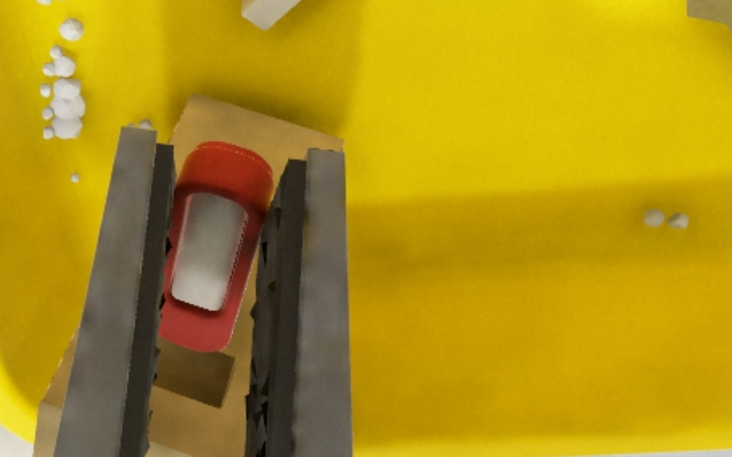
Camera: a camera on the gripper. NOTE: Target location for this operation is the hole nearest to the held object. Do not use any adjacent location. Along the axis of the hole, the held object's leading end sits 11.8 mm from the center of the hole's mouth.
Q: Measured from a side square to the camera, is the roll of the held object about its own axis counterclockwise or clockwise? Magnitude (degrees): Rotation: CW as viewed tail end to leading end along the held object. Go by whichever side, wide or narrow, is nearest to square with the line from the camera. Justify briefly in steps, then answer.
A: Across its leading end, its midline runs from (161, 317) to (221, 337)
Square to the camera, that would run from (160, 319) to (221, 335)
So it's rolled about 4° clockwise
Answer: Clockwise, 4°
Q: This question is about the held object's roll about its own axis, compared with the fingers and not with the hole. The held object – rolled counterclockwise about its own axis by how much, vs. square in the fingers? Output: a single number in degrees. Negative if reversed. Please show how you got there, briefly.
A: Across its leading end, its midline runs from (161, 317) to (221, 337)
Square in the fingers, that would run from (159, 323) to (222, 331)
So it's rolled about 12° clockwise
Answer: -12
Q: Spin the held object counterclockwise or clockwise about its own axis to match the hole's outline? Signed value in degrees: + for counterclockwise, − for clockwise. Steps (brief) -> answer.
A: Across its leading end, its midline runs from (161, 317) to (221, 337)
Matched to the hole, that would run from (161, 317) to (220, 337)
So it's rolled about 2° counterclockwise
Answer: -2
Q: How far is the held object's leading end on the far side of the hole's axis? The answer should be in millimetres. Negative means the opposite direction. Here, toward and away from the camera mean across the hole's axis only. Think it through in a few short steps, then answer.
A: Leading end at (191, 327), hole at (184, 367)
Gap along the axis ≈ 11.8 mm
Pushed straight in, it lands at (179, 375)
Its miss has a component of 9.3 px toward the camera
Scale that way ≈ 5.24 px/mm
Offset = 9.3 / 5.24 = 1.8 mm
Answer: -1.8
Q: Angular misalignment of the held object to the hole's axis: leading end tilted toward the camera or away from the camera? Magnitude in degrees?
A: Away, 9°
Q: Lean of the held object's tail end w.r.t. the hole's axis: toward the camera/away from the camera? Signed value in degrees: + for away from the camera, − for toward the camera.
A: -9
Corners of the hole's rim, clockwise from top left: (148, 327), (239, 358), (222, 409), (128, 376)
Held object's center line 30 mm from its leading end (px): (219, 207)
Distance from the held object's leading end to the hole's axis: 1.8 mm
